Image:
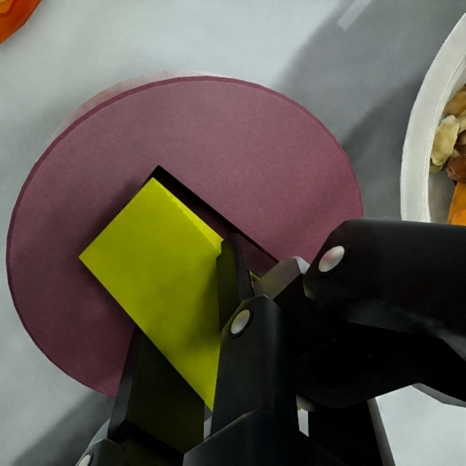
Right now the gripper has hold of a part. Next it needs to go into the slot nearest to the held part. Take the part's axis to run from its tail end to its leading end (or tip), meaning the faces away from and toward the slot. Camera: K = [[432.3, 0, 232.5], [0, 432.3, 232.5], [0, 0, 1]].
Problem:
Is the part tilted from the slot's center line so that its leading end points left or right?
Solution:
right
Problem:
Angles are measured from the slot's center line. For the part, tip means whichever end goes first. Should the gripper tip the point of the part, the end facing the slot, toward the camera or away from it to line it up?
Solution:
Toward the camera
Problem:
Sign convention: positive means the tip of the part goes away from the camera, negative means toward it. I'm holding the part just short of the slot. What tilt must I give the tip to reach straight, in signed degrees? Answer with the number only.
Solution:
-5
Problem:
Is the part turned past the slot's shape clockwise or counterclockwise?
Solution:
clockwise
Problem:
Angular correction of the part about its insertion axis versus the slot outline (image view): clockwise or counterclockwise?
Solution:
counterclockwise
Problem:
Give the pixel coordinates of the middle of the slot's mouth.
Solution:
[204, 266]
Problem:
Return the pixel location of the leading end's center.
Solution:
[201, 289]
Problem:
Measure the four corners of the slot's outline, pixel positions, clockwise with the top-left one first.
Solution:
[158, 164], [302, 280], [241, 345], [86, 249]
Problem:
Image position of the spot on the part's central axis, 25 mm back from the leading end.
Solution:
[200, 345]
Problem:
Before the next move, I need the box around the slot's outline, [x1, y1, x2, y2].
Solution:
[86, 164, 302, 345]
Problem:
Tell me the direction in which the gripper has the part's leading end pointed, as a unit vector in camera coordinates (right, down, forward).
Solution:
[-0.06, -0.38, 0.92]
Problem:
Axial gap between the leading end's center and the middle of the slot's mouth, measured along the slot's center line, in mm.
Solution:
13 mm
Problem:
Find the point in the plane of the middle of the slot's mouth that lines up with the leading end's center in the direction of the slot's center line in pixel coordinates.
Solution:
[192, 268]
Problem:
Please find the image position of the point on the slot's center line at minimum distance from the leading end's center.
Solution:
[214, 287]
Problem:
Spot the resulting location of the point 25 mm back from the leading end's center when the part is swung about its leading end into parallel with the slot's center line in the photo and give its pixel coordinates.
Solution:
[225, 344]
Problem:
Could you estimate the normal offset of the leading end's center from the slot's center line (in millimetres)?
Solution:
4 mm
